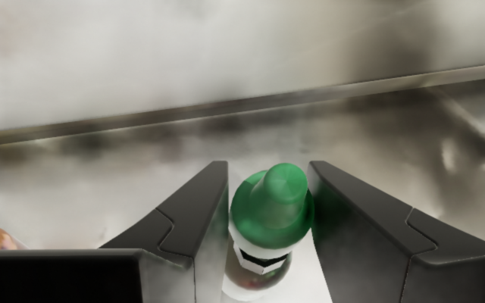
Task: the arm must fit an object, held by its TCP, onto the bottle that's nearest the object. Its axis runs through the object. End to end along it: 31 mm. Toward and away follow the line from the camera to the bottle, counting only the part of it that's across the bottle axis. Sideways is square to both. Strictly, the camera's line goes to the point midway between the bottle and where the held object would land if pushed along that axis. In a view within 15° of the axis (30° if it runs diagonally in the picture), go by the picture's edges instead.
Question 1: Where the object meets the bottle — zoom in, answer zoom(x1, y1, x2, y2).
zoom(190, 153, 340, 303)
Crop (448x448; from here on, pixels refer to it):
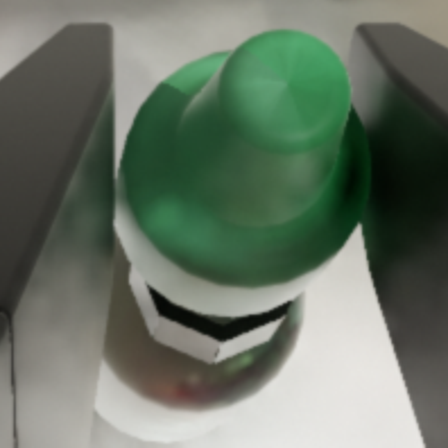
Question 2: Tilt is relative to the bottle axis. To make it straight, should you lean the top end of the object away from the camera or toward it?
away
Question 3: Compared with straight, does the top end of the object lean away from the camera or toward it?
toward
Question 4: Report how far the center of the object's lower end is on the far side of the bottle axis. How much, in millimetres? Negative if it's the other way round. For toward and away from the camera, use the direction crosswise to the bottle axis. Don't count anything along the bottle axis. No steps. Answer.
2.6
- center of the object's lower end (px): [228, 203]
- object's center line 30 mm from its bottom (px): [264, 81]
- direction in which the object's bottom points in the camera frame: [-0.03, 0.42, 0.91]
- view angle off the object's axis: 16°
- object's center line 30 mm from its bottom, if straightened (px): [275, 73]
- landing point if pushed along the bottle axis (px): [221, 223]
